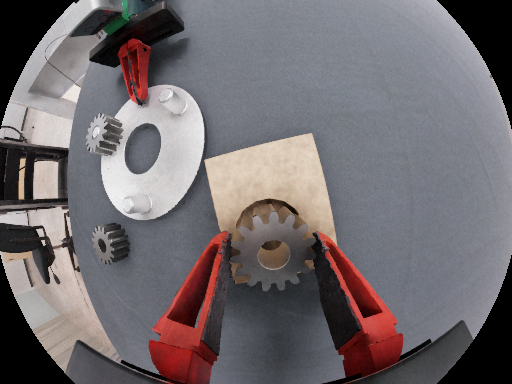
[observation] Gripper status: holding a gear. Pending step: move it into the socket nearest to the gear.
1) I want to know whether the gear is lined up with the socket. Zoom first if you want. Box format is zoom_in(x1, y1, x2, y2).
zoom_in(220, 180, 340, 300)
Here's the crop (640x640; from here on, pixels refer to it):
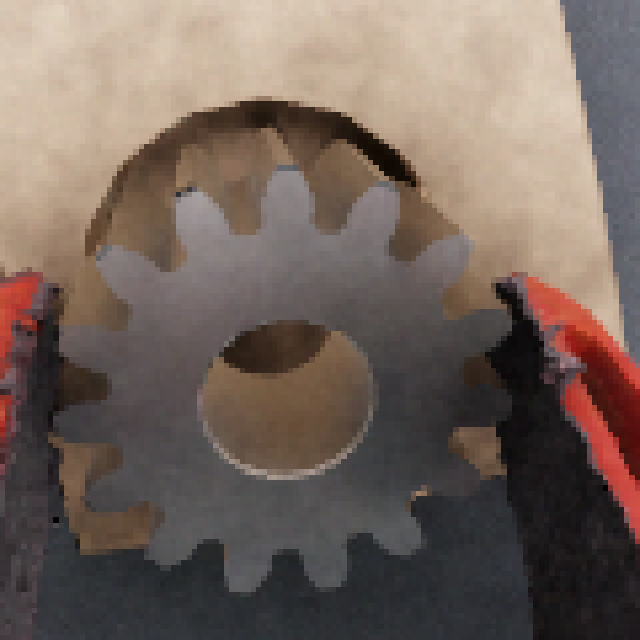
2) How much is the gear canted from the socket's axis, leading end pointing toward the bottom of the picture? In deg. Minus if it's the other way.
-4
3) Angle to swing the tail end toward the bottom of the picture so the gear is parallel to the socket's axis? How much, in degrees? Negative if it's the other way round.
-4
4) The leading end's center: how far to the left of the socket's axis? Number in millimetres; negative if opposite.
-0.4
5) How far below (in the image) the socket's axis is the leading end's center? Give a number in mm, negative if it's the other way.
2.2
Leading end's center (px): (268, 313)
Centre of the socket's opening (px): (265, 286)
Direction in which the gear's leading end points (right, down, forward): [0.01, -0.06, 1.00]
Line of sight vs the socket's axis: 13°
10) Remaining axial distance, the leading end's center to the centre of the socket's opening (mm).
Unclear from nearly end-on: about 1 to 13 mm. A side view would settle it.
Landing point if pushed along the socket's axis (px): (269, 305)
